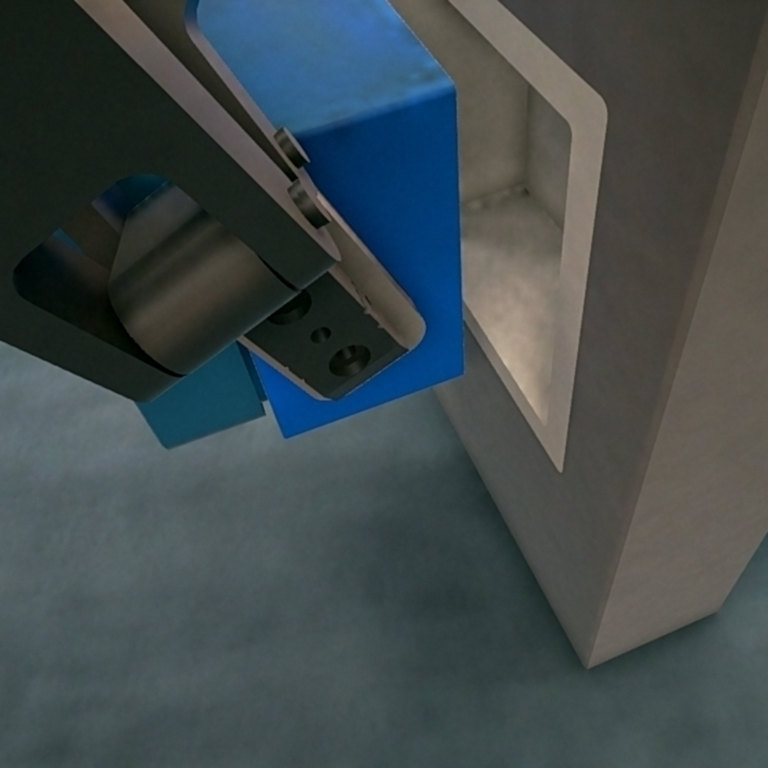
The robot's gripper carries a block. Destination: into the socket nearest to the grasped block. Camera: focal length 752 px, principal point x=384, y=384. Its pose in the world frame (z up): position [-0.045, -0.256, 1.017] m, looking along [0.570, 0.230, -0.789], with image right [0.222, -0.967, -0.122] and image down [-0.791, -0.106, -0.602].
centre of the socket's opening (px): x=467, y=192
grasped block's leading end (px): x=394, y=155
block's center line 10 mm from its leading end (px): x=343, y=171
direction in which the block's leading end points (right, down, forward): [0.93, -0.34, 0.13]
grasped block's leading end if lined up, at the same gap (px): x=418, y=209
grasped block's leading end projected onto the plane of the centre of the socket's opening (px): x=442, y=139

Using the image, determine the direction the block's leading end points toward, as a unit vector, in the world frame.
[0.55, -0.84, -0.02]

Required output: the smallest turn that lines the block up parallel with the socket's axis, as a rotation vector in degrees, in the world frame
[-1, -1, 0]

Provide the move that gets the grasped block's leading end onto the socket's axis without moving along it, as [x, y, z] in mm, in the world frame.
[-9.1, -6.1, -4.7]

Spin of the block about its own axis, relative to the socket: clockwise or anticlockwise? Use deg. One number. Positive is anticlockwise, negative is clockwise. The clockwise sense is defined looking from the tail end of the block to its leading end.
-1

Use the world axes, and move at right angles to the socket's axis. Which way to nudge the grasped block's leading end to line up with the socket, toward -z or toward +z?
-z

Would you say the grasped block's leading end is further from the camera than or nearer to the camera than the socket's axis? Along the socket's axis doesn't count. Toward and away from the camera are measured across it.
further
